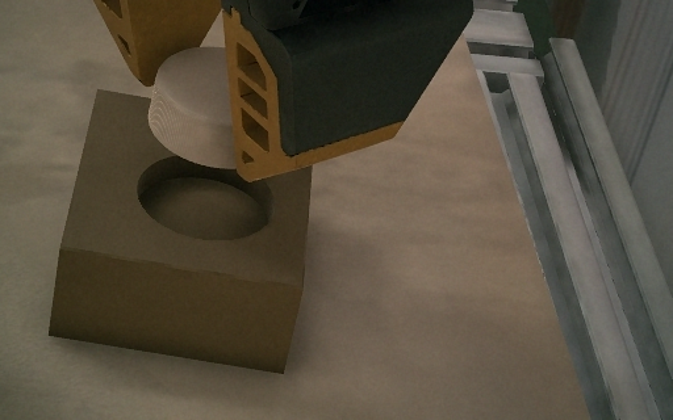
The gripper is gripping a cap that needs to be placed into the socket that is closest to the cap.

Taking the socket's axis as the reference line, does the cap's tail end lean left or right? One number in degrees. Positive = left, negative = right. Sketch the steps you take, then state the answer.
Lower end at (216, 126)
10 mm back along its center line: (223, 95)
If it were straight, that would be at (222, 95)
The difference has a component of 0.5 px right
At about 3.9 px/mm, that's 0.5 / 3.9 = 0.1 mm
Its tail end leans asin(0.1 / 10) = 1° that way, so its lower end points left
So: -1
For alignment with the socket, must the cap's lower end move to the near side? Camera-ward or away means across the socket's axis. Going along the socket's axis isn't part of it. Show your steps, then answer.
Lower end at (216, 126), socket at (206, 196)
Gap along the axis ≈ 19.6 mm
Pushed straight in, it lands at (205, 185)
Its miss has a component of 10.7 px to the far side
Scale that way ≈ 2.27 px/mm
Offset = 10.7 / 2.27 = 4.7 mm
So: yes
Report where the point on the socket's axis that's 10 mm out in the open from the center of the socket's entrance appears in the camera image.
(211, 166)
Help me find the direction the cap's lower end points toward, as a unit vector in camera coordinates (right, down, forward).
[-0.20, 0.77, 0.61]
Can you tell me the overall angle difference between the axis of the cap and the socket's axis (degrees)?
1 degree
